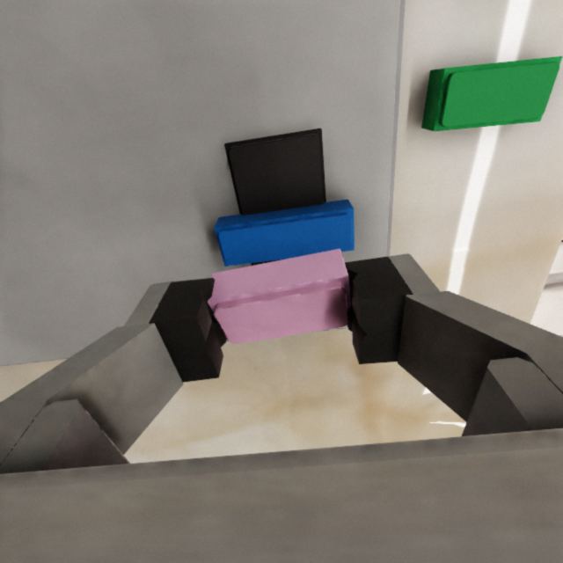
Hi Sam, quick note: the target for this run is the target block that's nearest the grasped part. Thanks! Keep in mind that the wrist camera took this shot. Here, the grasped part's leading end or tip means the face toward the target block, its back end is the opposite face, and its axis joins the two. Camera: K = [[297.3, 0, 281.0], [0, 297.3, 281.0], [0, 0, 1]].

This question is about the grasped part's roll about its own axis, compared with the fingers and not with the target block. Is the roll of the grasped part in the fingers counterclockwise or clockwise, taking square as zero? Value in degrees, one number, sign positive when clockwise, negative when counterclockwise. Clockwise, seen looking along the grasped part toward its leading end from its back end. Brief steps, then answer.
Across its leading end, its midline runs from [222, 295] to [343, 273]
Square in the fingers, that would run from [220, 291] to [343, 277]
So it's rolled about 5° counterclockwise
Answer: -5
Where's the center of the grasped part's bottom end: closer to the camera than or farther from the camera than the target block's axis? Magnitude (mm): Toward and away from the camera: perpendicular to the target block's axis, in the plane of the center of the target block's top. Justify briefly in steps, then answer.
Leading end at [281, 284], target block at [285, 241]
Gap along the axis ≈ 30.2 mm
Pushed straight on, it lands at [280, 236]
Its miss has a component of 5.1 px closer to the camera
Scale that way ≈ 2.65 px/mm
Offset = 5.1 / 2.65 = 1.9 mm
Answer: Closer, 1.9 mm
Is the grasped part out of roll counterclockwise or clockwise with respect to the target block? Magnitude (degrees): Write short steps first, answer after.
Across its leading end, its midline runs from [222, 295] to [343, 273]
Matched to the target block, that would run from [221, 292] to [343, 276]
So it's rolled about 4° counterclockwise
Answer: Counterclockwise, 4°
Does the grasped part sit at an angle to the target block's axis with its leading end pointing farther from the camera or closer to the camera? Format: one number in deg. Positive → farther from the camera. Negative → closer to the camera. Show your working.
Leading end at [281, 284]
10 mm back along its center line: [282, 313]
If it were straight, that would be at [281, 308]
The difference has a component of 5.7 px farther from the camera
At about 3.38 px/mm, that's 5.7 / 3.38 = 1.7 mm
Its back end leans asin(1.7 / 10) = 10° that way, so its leading end points closer to the camera
Answer: -10
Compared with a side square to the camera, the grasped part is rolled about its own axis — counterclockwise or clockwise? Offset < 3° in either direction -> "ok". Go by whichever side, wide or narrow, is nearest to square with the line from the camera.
Counterclockwise
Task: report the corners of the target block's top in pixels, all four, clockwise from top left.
[216, 231], [352, 213], [352, 250], [226, 267]
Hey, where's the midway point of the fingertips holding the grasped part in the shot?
[281, 289]
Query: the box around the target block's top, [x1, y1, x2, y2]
[216, 213, 352, 267]
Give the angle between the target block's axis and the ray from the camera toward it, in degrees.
25°
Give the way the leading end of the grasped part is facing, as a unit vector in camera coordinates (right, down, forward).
[-0.04, -0.67, 0.74]
